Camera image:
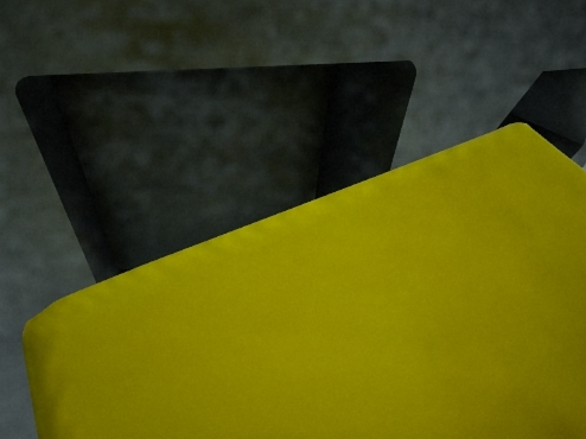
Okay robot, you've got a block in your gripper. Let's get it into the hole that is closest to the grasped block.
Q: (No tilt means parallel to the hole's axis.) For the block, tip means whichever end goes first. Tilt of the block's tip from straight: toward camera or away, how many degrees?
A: Toward, 18.2°
